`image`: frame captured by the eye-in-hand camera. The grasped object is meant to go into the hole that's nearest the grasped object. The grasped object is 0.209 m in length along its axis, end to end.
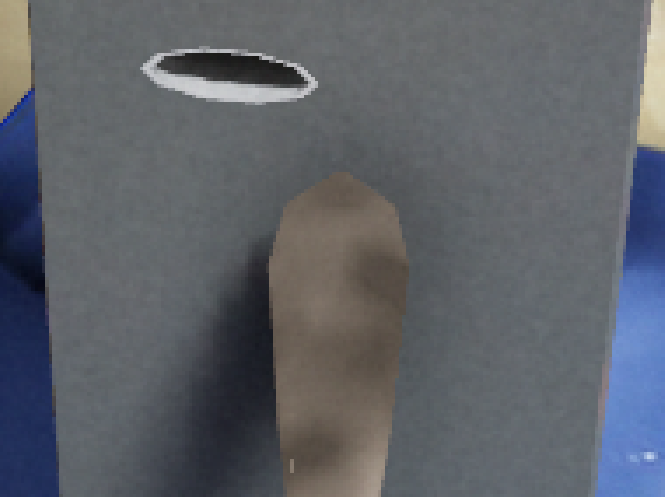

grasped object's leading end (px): (341, 175)
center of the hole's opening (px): (230, 75)
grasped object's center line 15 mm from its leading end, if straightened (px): (312, 304)

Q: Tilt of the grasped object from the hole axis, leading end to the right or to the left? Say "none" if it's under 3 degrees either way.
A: left

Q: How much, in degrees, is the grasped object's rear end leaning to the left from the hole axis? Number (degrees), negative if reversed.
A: -8.0
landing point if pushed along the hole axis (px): (346, 152)
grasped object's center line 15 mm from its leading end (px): (338, 328)
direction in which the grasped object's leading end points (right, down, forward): [0.00, -0.74, 0.68]

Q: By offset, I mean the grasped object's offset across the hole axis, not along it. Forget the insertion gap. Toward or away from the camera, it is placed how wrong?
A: Too far away from the camera

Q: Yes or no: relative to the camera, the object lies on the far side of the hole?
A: Yes
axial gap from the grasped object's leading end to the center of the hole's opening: 2.9 mm

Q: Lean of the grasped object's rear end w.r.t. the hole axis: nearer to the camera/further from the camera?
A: further

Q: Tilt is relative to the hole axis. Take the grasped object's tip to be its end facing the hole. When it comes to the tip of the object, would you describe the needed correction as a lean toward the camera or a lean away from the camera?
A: Away
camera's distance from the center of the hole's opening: 18.1 cm
